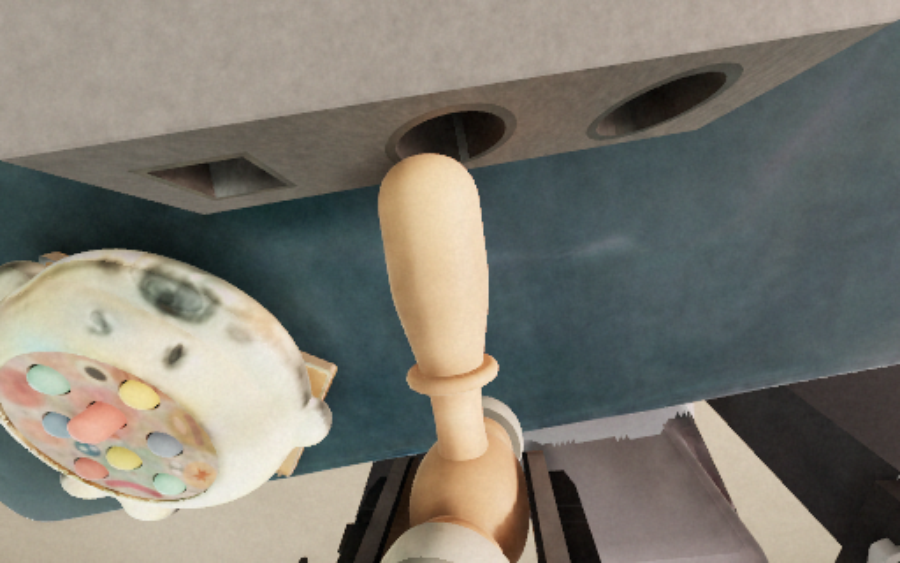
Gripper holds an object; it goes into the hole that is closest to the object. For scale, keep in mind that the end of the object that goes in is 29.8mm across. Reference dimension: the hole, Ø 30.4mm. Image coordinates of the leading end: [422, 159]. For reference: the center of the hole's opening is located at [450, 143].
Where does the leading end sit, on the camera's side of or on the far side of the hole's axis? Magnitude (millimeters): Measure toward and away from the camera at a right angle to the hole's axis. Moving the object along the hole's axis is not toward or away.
far side, 5.2 mm
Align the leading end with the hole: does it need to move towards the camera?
yes
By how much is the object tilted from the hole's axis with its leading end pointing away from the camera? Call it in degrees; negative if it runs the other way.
0
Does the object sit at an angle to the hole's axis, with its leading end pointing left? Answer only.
no
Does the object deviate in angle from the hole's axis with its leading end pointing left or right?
right
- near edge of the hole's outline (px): [448, 113]
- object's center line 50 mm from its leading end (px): [445, 324]
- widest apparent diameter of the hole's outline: 112 px
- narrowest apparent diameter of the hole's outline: 49 px
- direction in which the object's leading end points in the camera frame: [-0.14, -0.99, -0.04]
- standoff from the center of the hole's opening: 0.8 mm
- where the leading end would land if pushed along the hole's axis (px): [422, 156]
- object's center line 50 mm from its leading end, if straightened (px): [454, 323]
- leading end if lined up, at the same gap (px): [451, 145]
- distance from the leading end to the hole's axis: 10.2 mm
